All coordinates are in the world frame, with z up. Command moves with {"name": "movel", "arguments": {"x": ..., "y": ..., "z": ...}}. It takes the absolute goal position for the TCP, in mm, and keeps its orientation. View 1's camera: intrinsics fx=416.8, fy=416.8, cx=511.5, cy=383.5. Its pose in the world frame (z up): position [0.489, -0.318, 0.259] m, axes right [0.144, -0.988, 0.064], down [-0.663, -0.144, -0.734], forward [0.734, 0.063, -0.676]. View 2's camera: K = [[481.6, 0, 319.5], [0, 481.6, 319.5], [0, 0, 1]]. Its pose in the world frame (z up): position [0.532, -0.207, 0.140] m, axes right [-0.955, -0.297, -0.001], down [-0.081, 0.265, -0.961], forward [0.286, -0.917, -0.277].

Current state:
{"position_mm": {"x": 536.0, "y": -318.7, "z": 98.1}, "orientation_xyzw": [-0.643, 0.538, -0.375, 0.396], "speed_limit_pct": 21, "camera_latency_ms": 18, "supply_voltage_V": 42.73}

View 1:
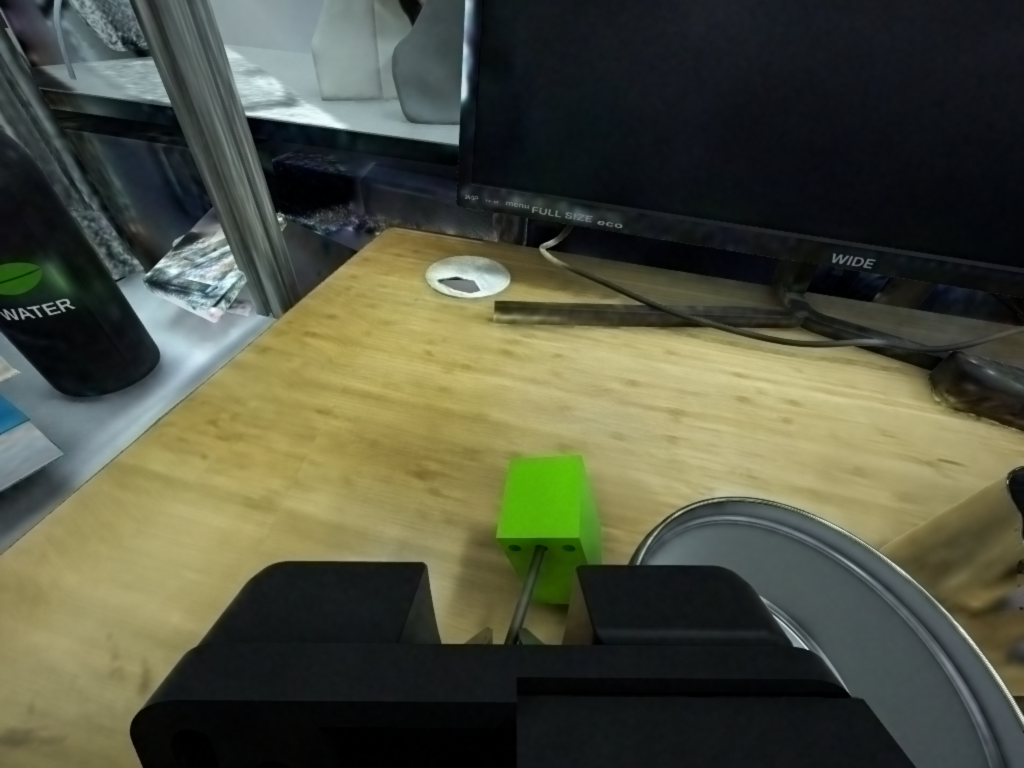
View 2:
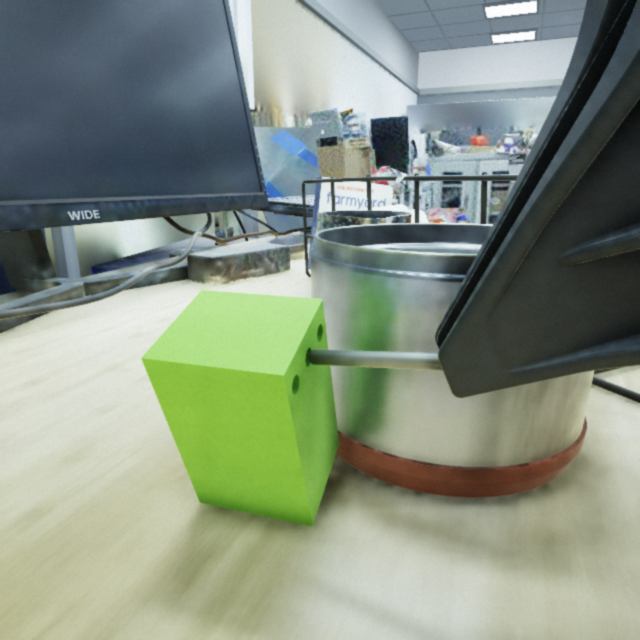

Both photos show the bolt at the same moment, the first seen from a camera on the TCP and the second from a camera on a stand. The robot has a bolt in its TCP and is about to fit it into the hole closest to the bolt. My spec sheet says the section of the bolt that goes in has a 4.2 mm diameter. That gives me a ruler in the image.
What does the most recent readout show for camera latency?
18 ms

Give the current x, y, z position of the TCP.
{"x": 536.0, "y": -318.7, "z": 98.1}

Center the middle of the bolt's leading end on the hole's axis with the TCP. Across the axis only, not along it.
{"name": "movel", "arguments": {"x": 536.0, "y": -319.0, "z": 97.8}}
